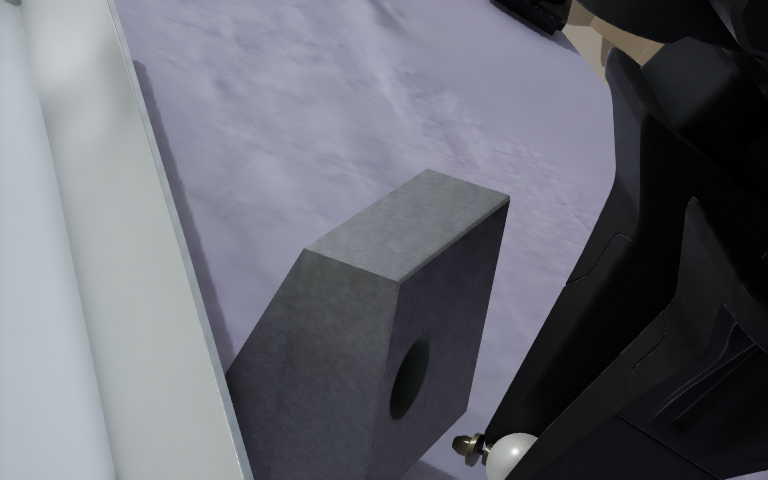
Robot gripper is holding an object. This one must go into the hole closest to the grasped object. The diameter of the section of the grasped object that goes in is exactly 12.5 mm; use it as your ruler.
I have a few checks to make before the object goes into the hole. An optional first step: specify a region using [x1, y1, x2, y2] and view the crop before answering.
[370, 230, 620, 480]
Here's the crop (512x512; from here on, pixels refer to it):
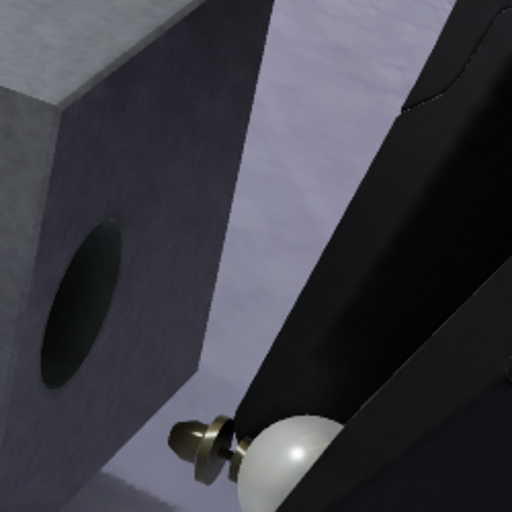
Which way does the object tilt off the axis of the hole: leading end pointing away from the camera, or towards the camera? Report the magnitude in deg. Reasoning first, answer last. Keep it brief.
Leading end at [171, 433]
10 mm back along its center line: [268, 470]
If it were straight, that would be at [268, 471]
The difference has a component of 0.2 px towards the camera
At about 2.51 px/mm, that's 0.2 / 2.51 = 0.1 mm
Its back end leans asin(0.1 / 10) = 1° that way, so its leading end points away from the camera
=> Away, 1°
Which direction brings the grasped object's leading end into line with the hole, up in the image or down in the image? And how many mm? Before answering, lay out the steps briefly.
Leading end at [171, 433], hole at [81, 304]
Gap along the axis ≈ 11.2 mm
Pushed straight in, it lands at [65, 392]
Its miss has a component of 87.7 px down in the image
Scale that way ≈ 10.61 px/mm
Offset = 87.7 / 10.61 = 8.3 mm
=> Up, 8.3 mm
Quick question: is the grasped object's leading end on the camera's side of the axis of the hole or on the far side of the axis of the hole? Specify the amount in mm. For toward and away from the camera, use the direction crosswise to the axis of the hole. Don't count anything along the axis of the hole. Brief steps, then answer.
Leading end at [171, 433], hole at [81, 304]
Gap along the axis ≈ 11.2 mm
Pushed straight in, it lands at [65, 392]
Its miss has a component of 15.9 px away from the camera
Scale that way ≈ 3.16 px/mm
Offset = 15.9 / 3.16 = 5.0 mm
=> Far side, 5.0 mm
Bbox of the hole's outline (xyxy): [40, 219, 121, 389]
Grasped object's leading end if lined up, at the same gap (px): [189, 345]
